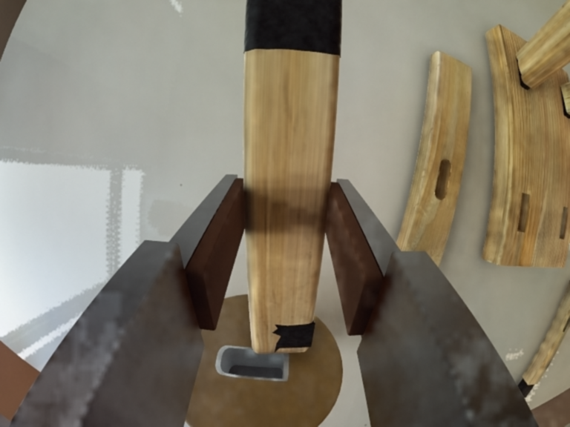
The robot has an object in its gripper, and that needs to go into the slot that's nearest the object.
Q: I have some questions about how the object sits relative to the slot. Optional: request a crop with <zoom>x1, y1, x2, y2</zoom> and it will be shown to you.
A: <zoom>70, 137, 360, 427</zoom>
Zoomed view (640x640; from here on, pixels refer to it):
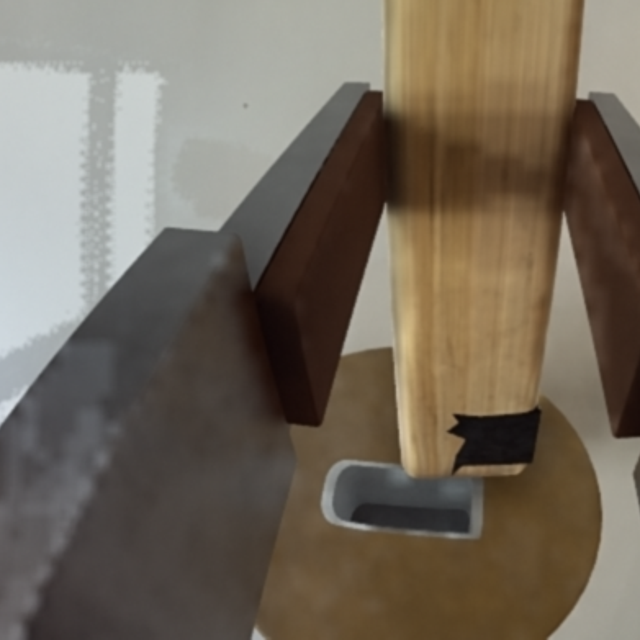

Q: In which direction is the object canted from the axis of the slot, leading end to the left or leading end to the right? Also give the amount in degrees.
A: 1° left

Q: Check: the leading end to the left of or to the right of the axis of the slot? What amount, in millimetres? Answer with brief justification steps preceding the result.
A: Leading end at [464, 460], slot at [402, 497]
Gap along the axis ≈ 7.4 mm
Pushed straight in, it lands at [463, 474]
Its miss has a component of 63.4 px to the right
Scale that way ≈ 4.65 px/mm
Offset = 63.4 / 4.65 = 13.6 mm
Answer: 13.6 mm right

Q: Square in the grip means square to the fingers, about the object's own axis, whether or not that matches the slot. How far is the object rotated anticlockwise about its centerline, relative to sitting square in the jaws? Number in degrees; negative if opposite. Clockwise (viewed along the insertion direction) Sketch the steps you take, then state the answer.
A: Across its leading end, its midline runs from [403, 461] to [525, 457]
Square in the fingers, that would run from [403, 457] to [525, 461]
So it's rolled about 6° anticlockwise
Answer: 6

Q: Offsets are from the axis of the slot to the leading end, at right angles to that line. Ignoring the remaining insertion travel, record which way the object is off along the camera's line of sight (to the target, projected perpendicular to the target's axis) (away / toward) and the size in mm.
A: Away, 5.0 mm

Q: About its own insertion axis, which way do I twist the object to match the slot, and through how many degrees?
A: Clockwise, through 7 degrees.

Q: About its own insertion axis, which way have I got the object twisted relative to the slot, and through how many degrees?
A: Counterclockwise, through 7 degrees.

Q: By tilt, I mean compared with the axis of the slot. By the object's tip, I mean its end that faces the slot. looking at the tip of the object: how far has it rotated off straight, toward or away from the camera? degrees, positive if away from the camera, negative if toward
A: -11°

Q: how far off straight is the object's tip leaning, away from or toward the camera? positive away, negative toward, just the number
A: -11°
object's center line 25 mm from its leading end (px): [467, 378]
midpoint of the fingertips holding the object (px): [477, 141]
